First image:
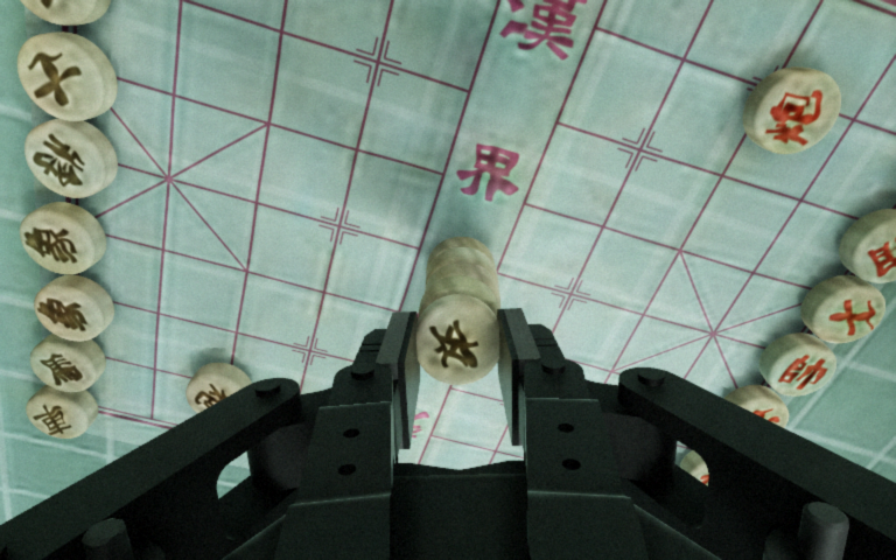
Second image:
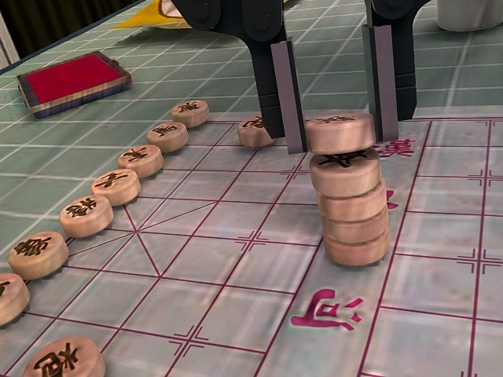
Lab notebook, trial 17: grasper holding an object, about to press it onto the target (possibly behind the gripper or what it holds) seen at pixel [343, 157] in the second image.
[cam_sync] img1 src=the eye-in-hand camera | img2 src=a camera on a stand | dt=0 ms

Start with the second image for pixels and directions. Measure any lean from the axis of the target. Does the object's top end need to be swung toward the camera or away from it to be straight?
The top end needs to be swung toward the camera.

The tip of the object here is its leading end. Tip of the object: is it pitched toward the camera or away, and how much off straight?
Toward, 15°
